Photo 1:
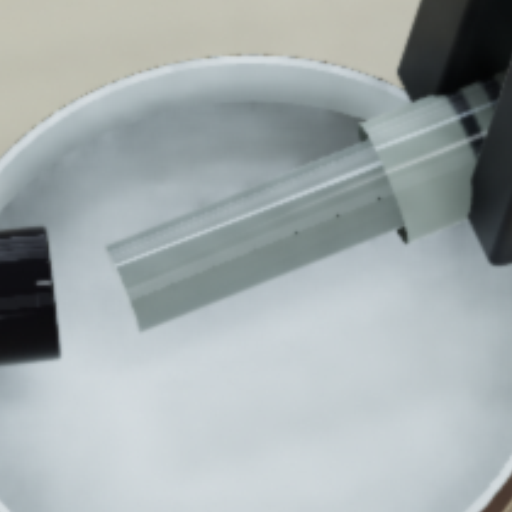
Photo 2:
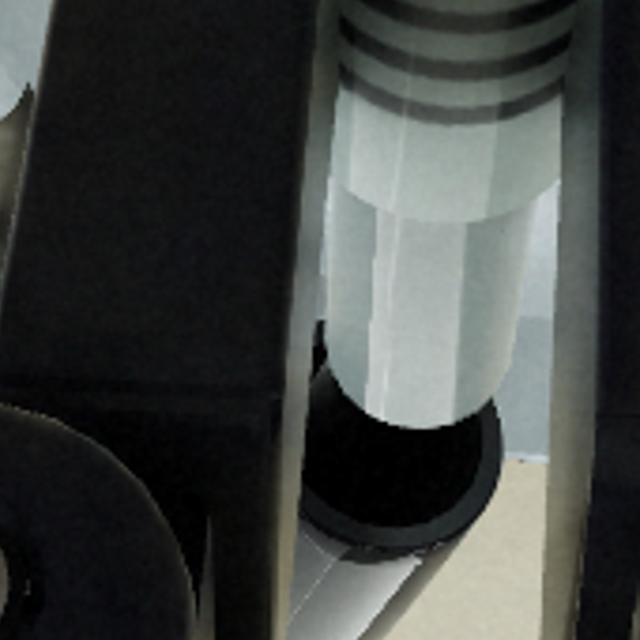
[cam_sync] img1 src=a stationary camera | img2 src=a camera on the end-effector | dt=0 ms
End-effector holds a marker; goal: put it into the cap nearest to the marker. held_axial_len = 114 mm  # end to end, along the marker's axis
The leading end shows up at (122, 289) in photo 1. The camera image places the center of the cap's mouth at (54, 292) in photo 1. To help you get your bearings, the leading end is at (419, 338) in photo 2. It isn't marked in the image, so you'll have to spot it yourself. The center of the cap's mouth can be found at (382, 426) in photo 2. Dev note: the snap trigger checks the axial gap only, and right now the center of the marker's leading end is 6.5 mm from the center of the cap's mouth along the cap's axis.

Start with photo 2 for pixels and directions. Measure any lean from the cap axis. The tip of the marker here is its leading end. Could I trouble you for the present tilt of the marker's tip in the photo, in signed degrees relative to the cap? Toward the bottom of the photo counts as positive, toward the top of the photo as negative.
-4°
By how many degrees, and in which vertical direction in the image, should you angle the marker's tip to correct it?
4° down
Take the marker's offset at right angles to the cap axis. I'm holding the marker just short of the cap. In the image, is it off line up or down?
up
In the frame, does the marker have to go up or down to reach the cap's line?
It has to go down in the frame.
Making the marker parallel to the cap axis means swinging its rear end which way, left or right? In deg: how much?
right, 15°
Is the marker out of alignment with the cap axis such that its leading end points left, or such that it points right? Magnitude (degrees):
right, 15°
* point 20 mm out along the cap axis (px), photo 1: (264, 267)
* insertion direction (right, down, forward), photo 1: [-0.99, 0.12, -0.08]
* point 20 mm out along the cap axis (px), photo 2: (513, 238)
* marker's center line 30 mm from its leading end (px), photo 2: (448, 42)
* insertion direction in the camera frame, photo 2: [-0.30, 0.59, 0.75]
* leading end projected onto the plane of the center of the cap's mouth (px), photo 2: (380, 395)
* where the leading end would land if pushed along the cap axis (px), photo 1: (54, 297)
